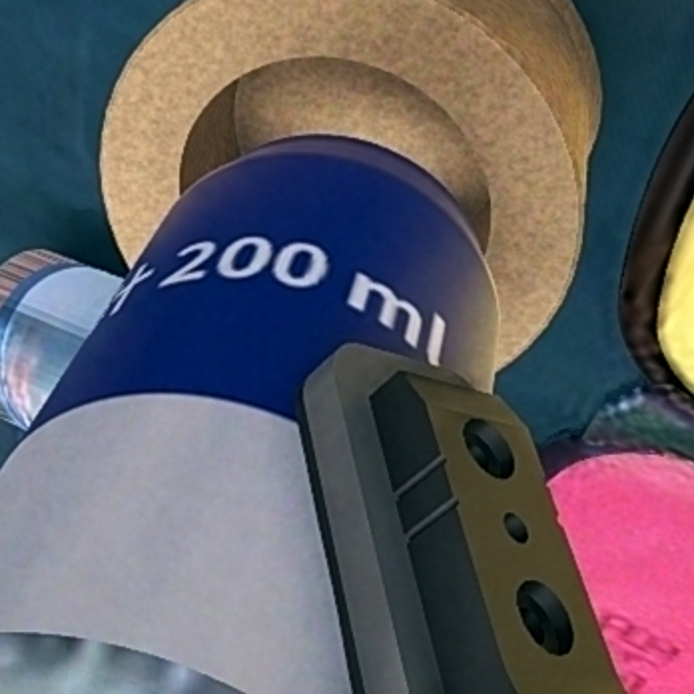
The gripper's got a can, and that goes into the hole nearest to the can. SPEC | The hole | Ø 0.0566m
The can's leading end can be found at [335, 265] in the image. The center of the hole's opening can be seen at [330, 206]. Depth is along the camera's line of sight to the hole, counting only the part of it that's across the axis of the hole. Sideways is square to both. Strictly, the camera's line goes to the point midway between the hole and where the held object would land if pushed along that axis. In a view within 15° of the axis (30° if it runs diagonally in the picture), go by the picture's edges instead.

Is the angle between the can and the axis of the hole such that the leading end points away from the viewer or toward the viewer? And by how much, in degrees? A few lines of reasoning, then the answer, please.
If it were straight, the can would be seen about 34° from end-on
It's seen about 36° from end-on
Its rear end leans 36 - 34 = 2° away from the viewer, so its leading end points toward the viewer
Answer: 2° toward

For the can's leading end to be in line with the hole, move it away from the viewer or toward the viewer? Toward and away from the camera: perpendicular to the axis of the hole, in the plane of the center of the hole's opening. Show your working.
Leading end at [335, 265], hole at [330, 206]
Gap along the axis ≈ 14.4 mm
Pushed straight in, it lands at [353, 223]
Its miss has a component of 5.6 px away from the viewer
Scale that way ≈ 4.83 px/mm
Offset = 5.6 / 4.83 = 1.2 mm
Answer: Toward

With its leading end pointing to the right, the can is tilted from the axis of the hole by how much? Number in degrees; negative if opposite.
-2

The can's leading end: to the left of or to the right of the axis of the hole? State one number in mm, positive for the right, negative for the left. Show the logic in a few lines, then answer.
Leading end at [335, 265], hole at [330, 206]
Gap along the axis ≈ 14.4 mm
Pushed straight in, it lands at [353, 223]
Its miss has a component of 27.9 px to the right
Scale that way ≈ 5.64 px/mm
Offset = 27.9 / 5.64 = 4.9 mm
Answer: 4.9
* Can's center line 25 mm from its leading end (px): [300, 361]
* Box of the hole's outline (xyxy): [179, 57, 490, 341]
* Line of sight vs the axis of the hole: 31°
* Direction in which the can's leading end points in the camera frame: [0.20, -0.44, 0.87]
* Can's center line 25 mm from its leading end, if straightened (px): [296, 353]
